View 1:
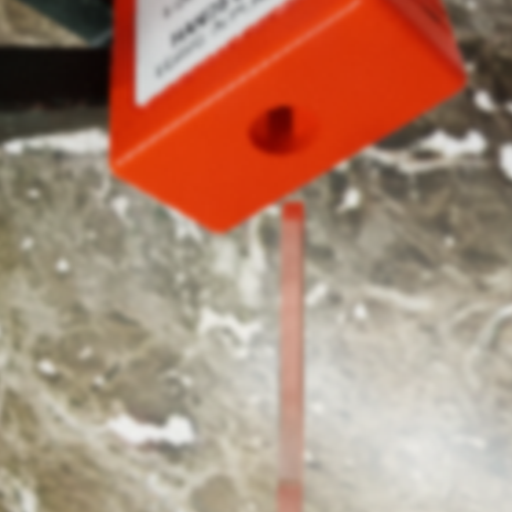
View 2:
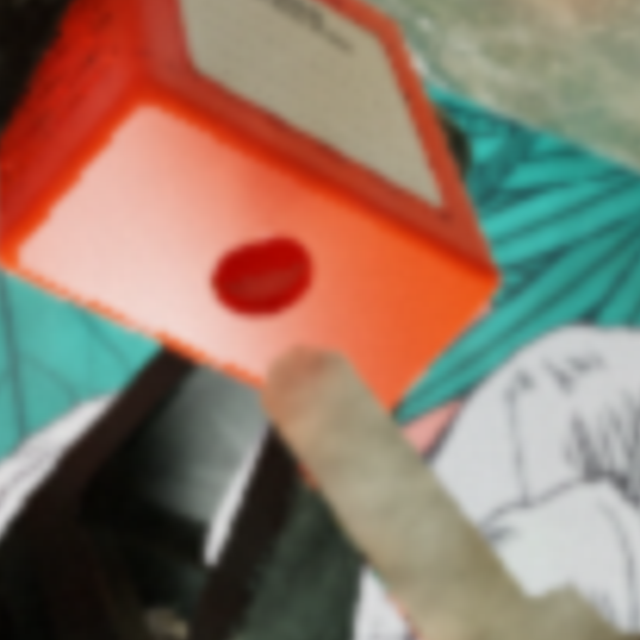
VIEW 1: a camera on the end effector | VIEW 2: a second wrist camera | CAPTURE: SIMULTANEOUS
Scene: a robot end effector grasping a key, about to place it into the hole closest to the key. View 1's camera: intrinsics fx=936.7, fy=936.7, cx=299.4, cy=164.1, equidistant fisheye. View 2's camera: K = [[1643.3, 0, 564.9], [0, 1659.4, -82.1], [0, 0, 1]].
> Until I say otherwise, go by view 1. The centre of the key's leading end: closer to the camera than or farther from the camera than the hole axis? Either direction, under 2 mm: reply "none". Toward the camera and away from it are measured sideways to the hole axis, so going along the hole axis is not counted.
none

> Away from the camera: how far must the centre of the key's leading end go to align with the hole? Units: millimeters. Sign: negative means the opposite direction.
-0.4

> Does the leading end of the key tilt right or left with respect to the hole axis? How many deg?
Right, 8 deg

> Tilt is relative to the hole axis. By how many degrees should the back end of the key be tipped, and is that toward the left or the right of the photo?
8°, toward the right.

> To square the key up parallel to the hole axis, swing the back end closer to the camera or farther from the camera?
Closer
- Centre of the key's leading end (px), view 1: [293, 205]
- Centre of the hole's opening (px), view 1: [284, 131]
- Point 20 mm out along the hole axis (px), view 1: [305, 280]
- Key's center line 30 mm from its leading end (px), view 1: [290, 492]
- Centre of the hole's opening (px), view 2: [263, 276]
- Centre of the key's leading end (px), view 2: [286, 360]
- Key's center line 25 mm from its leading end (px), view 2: [456, 596]
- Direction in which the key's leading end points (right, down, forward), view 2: [-0.57, -0.44, 0.69]
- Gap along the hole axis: 10.3 mm
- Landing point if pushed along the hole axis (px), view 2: [268, 276]
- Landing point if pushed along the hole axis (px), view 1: [283, 133]

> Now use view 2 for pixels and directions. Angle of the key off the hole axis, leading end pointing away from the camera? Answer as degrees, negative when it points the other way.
-6

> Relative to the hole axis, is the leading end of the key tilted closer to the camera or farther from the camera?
Closer
